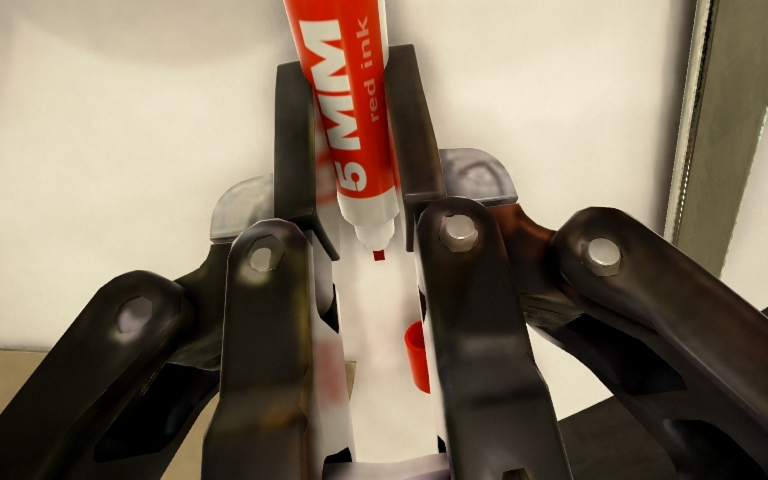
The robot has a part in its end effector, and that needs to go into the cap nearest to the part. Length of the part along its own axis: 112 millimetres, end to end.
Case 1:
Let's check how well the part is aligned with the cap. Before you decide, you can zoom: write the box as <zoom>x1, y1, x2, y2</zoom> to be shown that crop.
<zoom>210, 100, 490, 380</zoom>
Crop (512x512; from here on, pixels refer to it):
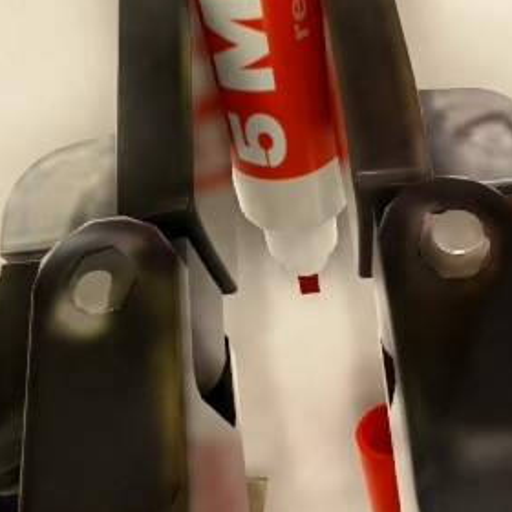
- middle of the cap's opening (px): (392, 429)
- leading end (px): (310, 286)
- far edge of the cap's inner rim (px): (384, 406)
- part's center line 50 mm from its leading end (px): (261, 14)
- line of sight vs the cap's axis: 40°
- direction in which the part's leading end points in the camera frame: [0.10, 0.67, 0.73]
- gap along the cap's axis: 35.8 mm
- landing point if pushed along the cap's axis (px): (354, 423)
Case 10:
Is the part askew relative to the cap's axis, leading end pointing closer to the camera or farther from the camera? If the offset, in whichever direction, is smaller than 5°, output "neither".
farther
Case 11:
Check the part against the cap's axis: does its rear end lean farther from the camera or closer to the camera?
closer
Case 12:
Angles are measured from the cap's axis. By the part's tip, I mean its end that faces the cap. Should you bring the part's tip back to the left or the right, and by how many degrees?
The right, 6°
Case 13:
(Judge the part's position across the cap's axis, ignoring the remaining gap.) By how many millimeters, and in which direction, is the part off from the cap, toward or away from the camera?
4.1 mm away from the camera
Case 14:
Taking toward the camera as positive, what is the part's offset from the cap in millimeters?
-4.1 mm
